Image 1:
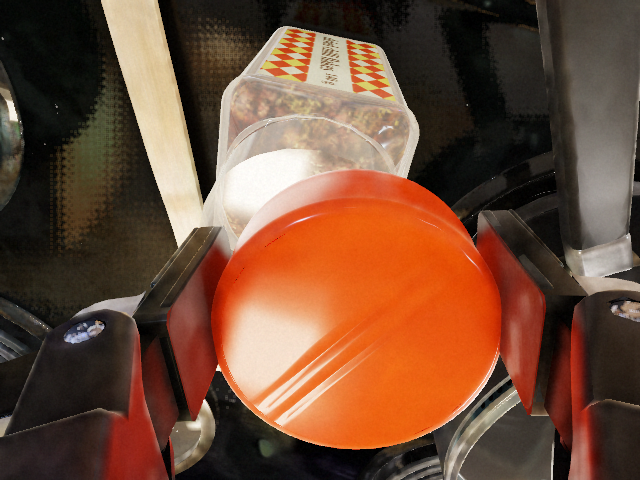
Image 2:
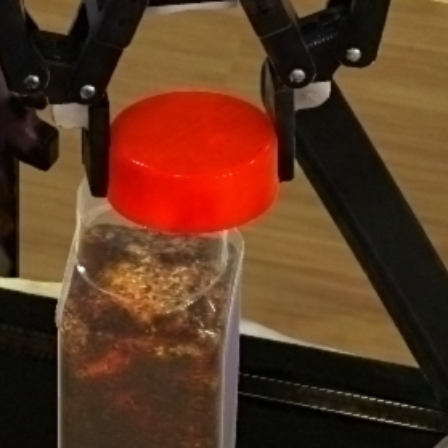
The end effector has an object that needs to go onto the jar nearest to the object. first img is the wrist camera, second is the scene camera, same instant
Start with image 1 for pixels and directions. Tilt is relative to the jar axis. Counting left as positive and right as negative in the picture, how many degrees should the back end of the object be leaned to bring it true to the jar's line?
-1.7°
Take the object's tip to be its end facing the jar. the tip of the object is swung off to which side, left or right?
right
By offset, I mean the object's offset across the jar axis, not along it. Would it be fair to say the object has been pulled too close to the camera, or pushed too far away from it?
pushed
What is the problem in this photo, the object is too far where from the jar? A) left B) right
B
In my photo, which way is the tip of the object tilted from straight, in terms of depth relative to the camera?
Away from the camera
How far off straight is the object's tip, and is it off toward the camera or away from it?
11.4°, away from the camera
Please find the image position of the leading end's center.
[352, 289]
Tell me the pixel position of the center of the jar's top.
[301, 246]
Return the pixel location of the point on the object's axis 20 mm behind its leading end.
[354, 337]
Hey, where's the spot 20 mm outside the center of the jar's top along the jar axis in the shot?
[296, 299]
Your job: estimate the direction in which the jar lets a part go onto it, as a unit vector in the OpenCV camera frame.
[0.03, -0.54, 0.84]
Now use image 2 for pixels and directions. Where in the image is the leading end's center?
[191, 188]
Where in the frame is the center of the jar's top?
[152, 200]
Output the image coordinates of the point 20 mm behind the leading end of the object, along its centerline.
[191, 136]
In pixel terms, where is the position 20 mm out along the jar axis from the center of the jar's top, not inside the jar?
[154, 156]
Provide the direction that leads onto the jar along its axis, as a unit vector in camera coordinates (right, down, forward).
[-0.01, 0.74, 0.67]
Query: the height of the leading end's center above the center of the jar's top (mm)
10 mm
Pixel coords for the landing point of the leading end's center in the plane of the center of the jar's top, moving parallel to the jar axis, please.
[190, 210]
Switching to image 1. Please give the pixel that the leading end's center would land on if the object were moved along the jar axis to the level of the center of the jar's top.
[351, 263]
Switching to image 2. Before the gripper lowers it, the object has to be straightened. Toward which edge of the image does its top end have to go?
Right
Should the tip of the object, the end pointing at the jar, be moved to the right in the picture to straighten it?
No
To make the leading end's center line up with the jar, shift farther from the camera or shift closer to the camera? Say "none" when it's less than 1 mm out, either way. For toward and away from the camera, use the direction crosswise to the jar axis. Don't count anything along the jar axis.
farther
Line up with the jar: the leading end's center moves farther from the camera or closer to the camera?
farther
